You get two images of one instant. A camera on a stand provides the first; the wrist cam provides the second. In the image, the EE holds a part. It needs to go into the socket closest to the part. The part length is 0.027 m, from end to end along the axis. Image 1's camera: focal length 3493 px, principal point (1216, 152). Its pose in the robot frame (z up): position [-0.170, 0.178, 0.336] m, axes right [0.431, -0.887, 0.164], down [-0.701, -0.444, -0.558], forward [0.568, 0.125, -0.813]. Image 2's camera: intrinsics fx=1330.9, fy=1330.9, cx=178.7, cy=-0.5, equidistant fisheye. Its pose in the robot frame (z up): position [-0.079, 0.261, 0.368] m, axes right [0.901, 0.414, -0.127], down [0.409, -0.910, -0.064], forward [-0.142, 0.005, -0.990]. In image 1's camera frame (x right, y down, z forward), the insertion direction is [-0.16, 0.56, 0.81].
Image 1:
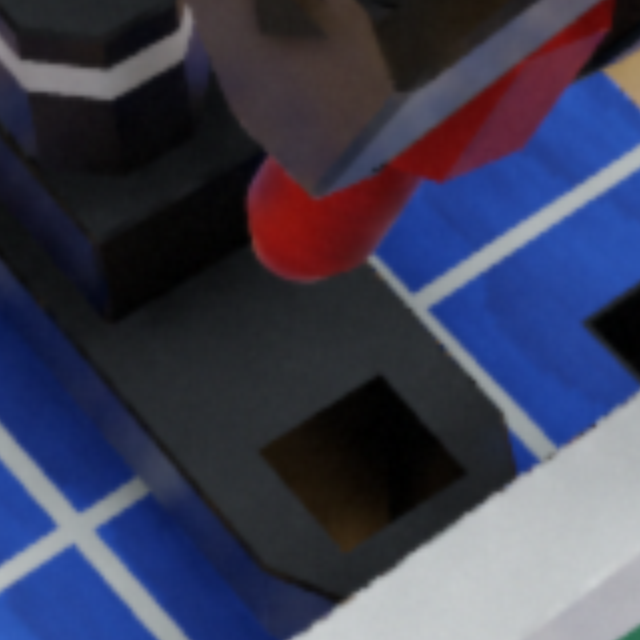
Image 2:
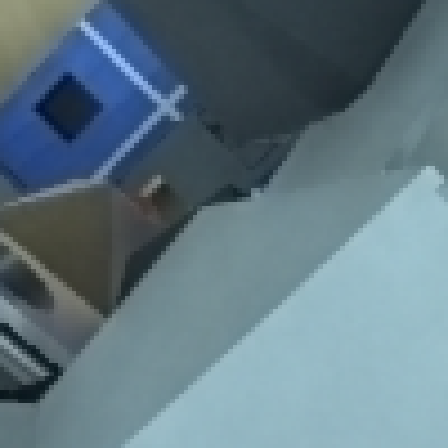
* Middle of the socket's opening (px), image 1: (362, 462)
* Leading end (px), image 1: (294, 245)
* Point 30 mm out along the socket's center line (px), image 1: (339, 136)
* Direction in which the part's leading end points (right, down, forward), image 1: [-0.51, 0.51, 0.69]
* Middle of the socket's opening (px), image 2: (158, 210)
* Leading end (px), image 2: (136, 206)
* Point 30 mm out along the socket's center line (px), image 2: (124, 233)
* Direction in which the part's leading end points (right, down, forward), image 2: [0.08, -0.30, 0.95]
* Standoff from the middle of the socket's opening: 20.3 mm
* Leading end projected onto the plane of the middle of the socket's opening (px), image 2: (158, 194)
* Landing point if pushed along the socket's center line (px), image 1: (314, 456)

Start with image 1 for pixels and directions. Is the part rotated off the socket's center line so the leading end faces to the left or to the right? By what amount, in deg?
21° left

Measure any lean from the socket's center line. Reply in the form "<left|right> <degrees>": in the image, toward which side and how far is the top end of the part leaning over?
right 21
